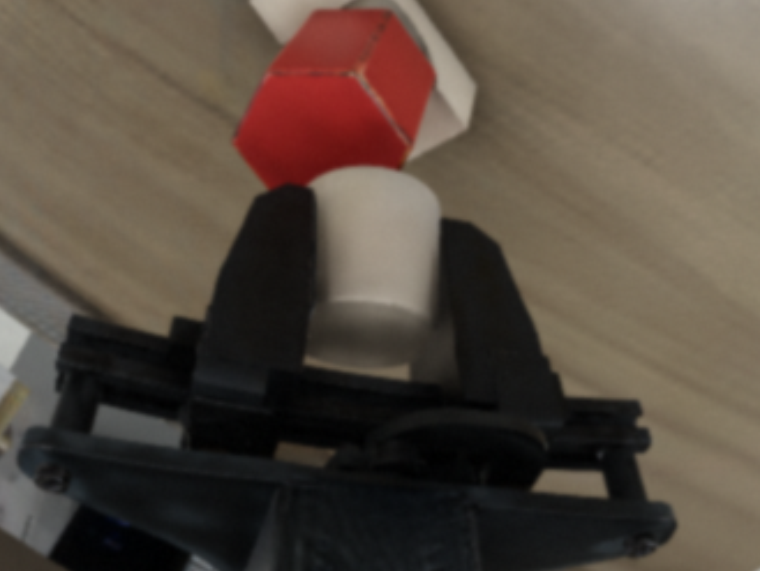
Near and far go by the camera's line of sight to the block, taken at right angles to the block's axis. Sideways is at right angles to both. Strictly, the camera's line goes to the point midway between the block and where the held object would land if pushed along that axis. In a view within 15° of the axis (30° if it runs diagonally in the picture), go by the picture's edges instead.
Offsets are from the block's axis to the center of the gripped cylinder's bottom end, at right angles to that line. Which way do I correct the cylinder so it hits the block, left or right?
left
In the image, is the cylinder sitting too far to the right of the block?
Yes
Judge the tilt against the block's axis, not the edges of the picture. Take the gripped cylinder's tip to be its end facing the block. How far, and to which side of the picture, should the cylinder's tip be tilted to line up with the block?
14° to the right
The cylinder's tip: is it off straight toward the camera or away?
Toward, by 16°.
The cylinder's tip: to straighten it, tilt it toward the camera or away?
Away, by 16°.
